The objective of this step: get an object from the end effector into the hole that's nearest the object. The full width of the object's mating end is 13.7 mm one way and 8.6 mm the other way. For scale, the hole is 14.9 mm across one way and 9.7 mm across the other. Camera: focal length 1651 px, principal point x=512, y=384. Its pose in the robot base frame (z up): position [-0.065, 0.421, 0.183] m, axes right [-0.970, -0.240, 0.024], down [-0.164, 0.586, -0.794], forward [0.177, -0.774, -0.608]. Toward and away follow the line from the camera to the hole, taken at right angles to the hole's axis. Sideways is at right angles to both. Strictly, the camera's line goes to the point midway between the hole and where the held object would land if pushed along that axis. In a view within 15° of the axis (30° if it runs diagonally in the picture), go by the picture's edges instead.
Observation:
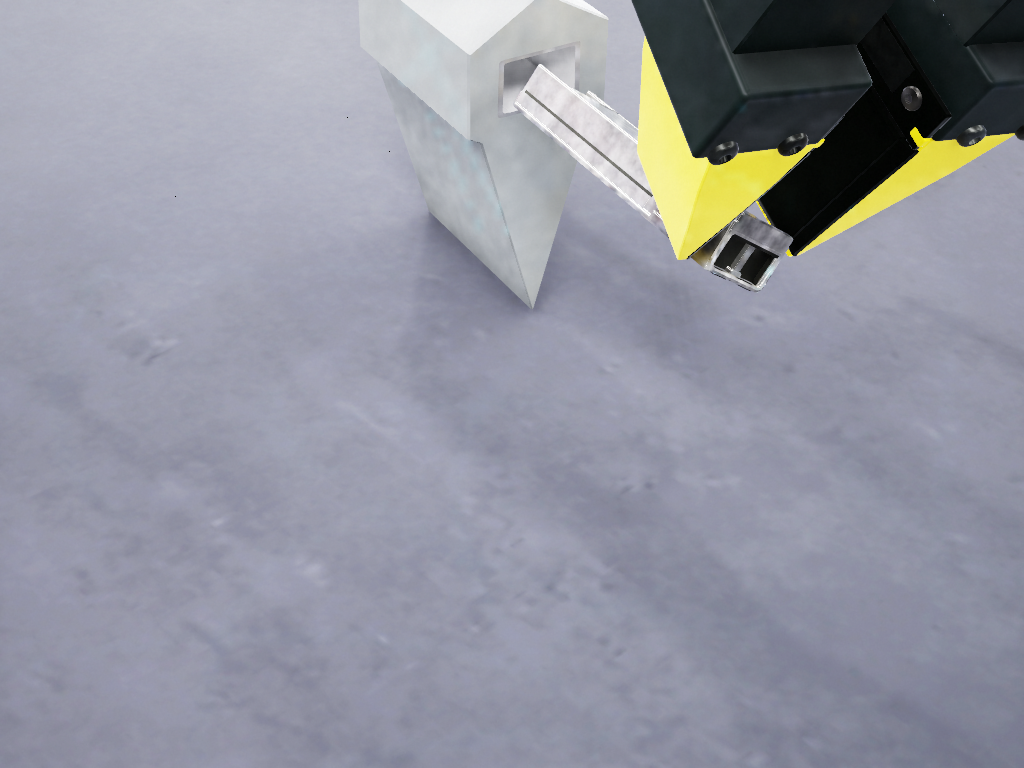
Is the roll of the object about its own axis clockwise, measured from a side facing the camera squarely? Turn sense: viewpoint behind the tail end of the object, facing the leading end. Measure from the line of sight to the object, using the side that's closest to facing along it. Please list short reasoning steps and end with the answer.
Across its leading end, its midline runs from x=536, y=117 to x=563, y=75
Square to the camera, that would run from x=534, y=116 to x=565, y=77
So it's rolled about 8° counterclockwise
Answer: No
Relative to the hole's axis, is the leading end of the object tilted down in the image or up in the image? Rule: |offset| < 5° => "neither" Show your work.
Leading end at x=550, y=96
50 mm back along its center line: x=721, y=237
If it were straight, that would be at x=726, y=234
The difference has a component of 4.6 px down in the image
At about 6.73 px/mm, that's 4.6 / 6.73 = 0.7 mm
Its tail end leans asin(0.7 / 50) = 1° that way, so its leading end points up in the image
Answer: neither
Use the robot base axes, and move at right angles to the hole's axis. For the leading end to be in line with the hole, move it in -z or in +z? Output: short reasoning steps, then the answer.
Move down in the image ≈ -1.2 mm, along [0.49, 0.48, -0.73]
Move away from the camera ≈ 2.9 mm, along [-0.51, -0.51, -0.69]
z: -1.2 × -0.73 + 2.9 × -0.69 = -1.1 mm
Answer: -z
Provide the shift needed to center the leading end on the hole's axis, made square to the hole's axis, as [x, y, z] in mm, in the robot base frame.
[-2.0, -2.0, -1.1]
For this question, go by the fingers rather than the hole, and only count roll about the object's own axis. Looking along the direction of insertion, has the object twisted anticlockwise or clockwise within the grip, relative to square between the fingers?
clockwise
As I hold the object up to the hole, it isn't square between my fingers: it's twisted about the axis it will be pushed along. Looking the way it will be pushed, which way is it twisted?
Clockwise
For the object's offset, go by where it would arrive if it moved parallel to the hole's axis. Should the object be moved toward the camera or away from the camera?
away from the camera
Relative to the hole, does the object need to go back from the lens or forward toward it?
Back from the lens, 2.9 mm.
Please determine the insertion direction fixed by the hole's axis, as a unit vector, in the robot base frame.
[0.70, -0.71, 0.00]
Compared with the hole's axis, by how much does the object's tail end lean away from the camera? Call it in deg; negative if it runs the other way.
0
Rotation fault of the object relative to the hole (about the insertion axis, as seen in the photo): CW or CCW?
CW
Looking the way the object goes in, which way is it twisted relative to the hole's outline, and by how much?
Clockwise, 37°
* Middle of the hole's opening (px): x=539, y=79
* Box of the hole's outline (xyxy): [502, 44, 576, 114]
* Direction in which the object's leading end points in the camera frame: [-0.50, -0.54, 0.68]
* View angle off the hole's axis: 41°
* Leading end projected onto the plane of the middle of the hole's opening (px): x=525, y=77
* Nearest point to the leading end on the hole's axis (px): x=564, y=98
